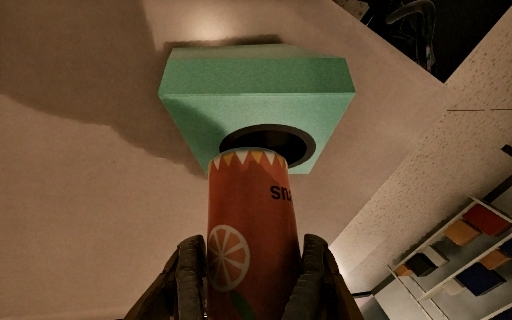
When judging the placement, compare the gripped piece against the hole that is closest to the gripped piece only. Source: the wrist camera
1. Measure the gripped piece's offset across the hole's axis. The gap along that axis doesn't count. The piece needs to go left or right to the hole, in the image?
Right

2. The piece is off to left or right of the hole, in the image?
Left

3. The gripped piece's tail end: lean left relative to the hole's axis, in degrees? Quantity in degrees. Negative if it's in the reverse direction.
-4

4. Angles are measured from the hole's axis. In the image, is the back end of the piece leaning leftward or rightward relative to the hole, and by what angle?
Rightward, 4°

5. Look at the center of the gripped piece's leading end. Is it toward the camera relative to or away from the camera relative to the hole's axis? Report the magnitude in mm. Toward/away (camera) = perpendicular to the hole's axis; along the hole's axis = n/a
0 mm

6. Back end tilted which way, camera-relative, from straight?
Away from the camera.

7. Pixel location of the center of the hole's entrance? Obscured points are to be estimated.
(267, 152)

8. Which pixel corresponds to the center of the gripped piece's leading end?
(247, 159)

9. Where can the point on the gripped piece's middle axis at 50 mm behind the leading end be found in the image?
(251, 218)

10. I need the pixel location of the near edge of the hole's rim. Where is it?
(269, 130)

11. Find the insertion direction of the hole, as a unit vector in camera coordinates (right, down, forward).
[0.00, -0.89, 0.45]

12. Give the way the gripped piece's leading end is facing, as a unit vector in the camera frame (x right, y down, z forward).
[-0.08, -0.92, 0.38]

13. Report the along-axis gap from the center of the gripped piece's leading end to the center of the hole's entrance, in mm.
7 mm

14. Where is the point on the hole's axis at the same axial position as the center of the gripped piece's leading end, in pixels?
(267, 159)

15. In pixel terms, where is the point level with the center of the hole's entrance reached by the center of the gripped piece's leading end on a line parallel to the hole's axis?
(247, 152)
